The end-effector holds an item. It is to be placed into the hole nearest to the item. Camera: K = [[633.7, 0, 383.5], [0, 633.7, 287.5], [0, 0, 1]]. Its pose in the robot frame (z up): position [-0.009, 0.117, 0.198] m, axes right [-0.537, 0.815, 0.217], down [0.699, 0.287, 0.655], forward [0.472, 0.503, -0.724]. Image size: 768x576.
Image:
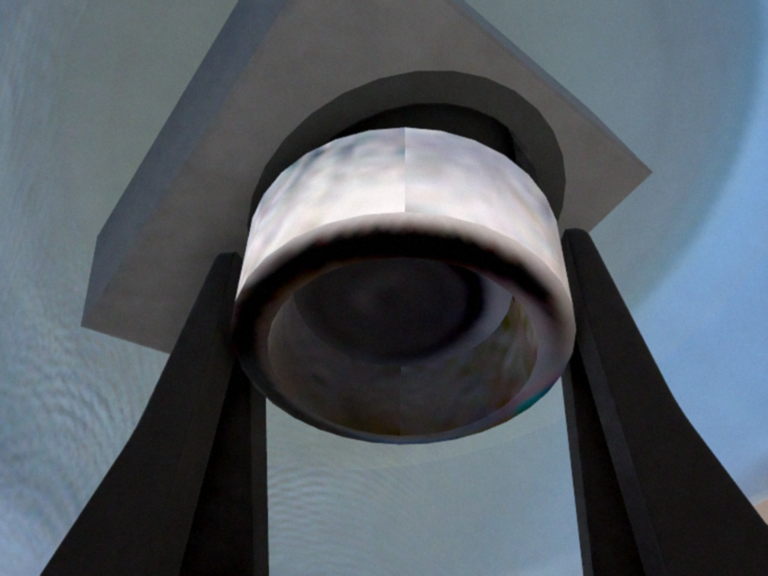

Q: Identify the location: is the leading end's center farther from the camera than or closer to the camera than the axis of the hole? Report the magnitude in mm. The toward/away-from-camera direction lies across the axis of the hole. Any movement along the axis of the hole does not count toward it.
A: closer, 8.8 mm
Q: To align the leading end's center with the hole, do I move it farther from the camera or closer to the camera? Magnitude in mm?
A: farther, 8.8 mm
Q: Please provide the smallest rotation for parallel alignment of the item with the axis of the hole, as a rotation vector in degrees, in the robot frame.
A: [-11, -9, 0]
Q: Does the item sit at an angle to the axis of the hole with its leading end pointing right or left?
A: right
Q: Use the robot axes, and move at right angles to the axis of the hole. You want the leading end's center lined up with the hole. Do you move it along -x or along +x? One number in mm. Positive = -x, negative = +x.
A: -1.9
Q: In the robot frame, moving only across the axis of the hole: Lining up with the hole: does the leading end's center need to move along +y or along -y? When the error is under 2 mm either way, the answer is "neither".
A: +y
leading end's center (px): [402, 266]
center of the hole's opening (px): [412, 228]
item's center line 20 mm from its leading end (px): [401, 350]
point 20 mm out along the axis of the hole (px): [438, 290]
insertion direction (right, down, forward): [-0.22, -0.65, 0.72]
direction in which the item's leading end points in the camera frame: [0.03, -0.69, 0.73]
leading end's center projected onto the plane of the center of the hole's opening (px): [379, 205]
